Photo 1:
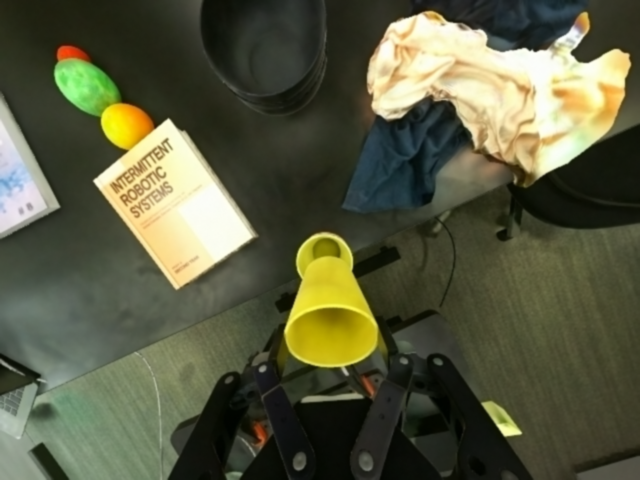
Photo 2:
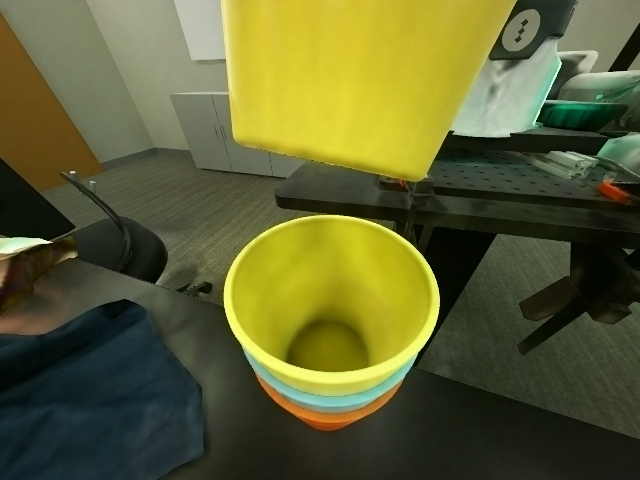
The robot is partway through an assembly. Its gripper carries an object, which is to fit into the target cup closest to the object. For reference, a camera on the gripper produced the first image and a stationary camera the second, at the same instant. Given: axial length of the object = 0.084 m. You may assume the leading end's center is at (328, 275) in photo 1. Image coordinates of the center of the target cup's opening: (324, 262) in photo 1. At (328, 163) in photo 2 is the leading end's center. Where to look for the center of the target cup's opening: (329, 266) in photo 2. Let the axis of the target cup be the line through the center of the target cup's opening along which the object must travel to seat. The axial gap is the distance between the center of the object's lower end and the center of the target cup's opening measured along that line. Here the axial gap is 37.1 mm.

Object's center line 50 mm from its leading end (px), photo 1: (330, 307)
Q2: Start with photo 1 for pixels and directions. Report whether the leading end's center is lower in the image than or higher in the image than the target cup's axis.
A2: Lower
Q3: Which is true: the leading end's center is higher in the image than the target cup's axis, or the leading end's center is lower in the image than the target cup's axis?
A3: Lower
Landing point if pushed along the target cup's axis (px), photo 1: (328, 267)
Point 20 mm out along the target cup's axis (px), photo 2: (330, 224)
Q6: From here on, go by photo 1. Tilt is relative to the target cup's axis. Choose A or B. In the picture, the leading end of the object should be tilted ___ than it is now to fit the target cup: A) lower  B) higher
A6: A
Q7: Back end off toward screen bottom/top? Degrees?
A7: Toward screen bottom, 21.0°
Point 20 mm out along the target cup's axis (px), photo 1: (323, 266)
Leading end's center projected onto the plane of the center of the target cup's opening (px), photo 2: (327, 252)
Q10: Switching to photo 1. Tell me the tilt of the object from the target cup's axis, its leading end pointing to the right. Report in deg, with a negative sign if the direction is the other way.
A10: -3.3
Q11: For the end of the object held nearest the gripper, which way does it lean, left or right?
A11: right
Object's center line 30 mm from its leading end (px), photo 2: (352, 45)
